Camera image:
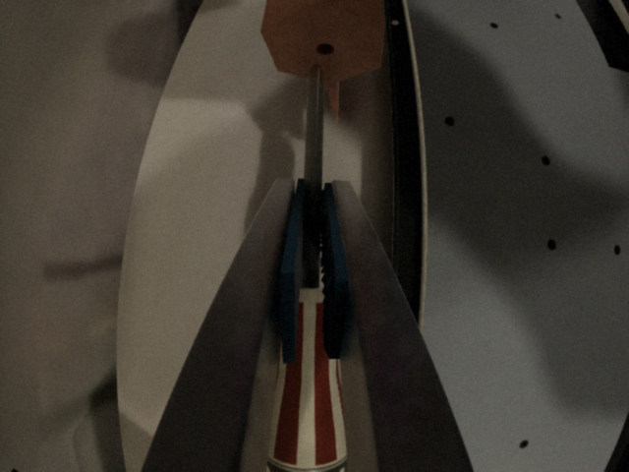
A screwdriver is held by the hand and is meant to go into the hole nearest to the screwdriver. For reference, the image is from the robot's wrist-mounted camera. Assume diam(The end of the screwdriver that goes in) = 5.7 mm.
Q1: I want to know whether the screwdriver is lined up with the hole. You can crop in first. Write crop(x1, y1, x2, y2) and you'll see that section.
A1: crop(250, 20, 360, 130)
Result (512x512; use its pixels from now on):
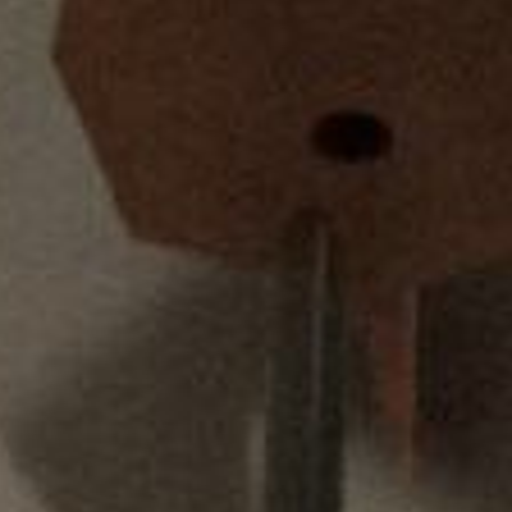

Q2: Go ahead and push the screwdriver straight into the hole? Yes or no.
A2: No. Shift the screwdriver 2.9 mm right and 1.9 mm closer to the camera. Then slide it straight in.

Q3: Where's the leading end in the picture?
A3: (312, 181)

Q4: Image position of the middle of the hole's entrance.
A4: (351, 137)

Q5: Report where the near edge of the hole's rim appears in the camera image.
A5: (353, 111)

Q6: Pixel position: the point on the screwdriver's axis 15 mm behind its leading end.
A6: (306, 334)

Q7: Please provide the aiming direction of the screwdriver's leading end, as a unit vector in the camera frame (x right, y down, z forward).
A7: [0.03, -0.99, 0.10]

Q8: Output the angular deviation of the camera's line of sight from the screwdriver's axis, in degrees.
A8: 50.3

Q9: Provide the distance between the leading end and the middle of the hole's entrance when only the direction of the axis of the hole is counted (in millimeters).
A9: 3.2

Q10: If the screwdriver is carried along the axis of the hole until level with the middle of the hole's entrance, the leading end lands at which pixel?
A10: (314, 151)

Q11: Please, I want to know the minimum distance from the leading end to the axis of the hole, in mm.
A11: 3.4
